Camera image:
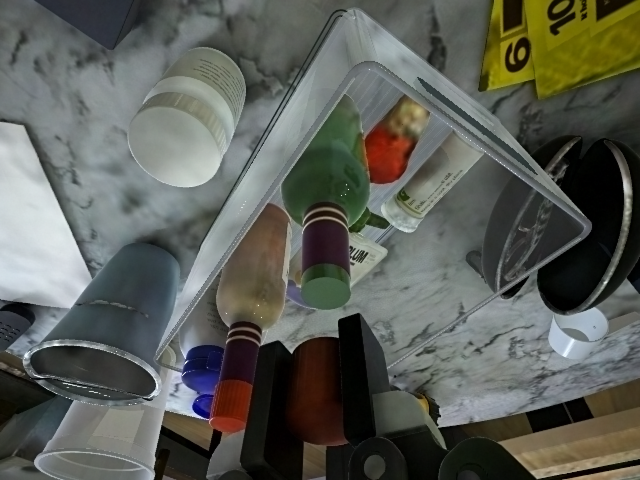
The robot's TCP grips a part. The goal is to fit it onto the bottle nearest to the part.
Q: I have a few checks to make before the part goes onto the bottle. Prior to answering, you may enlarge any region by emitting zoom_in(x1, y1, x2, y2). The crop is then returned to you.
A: zoom_in(160, 150, 490, 480)
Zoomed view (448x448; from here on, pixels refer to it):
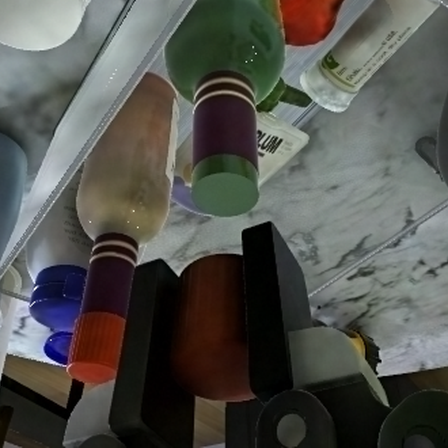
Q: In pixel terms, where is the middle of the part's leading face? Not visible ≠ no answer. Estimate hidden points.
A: [227, 286]
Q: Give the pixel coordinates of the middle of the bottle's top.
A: [225, 196]
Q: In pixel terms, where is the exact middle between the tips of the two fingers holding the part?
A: [220, 267]
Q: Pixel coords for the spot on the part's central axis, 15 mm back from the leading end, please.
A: [226, 343]
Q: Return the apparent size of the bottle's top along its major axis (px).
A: 68
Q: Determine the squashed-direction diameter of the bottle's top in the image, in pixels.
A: 44
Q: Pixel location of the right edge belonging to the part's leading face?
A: [277, 287]
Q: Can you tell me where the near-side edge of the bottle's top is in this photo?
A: [224, 172]
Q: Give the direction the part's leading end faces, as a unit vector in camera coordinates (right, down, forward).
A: [0.02, -0.55, 0.83]
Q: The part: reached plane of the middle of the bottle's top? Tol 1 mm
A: no
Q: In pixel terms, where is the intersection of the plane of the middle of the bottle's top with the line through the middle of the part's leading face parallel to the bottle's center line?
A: [226, 178]
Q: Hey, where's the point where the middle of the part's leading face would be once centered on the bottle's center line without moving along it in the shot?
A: [225, 303]
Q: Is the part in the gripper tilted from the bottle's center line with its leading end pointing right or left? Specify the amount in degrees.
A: 1 degree right
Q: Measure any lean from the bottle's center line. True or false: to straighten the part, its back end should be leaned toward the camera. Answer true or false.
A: false
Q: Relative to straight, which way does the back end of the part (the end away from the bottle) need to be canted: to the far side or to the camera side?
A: Far side
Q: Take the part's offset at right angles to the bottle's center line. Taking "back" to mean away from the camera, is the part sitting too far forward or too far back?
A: too far forward
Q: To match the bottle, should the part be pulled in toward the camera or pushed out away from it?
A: Pushed out
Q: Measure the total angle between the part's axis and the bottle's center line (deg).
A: 8
